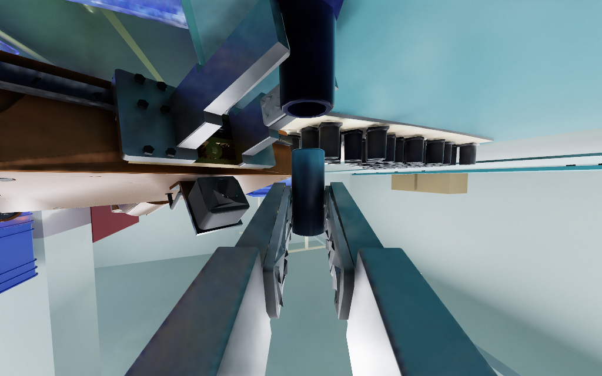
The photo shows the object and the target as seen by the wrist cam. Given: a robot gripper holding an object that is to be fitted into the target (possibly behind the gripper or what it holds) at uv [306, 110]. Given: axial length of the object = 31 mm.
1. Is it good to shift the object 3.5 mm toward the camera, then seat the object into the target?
Yes. It's already straight, so go ahead.
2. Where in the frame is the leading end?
(307, 150)
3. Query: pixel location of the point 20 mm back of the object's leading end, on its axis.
(308, 203)
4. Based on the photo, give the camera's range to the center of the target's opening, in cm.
7.1 cm
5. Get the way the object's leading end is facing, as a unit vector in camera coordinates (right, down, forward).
[0.00, -1.00, -0.04]
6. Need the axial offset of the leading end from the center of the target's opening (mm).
13.7
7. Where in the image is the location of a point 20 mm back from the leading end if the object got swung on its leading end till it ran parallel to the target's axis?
(307, 203)
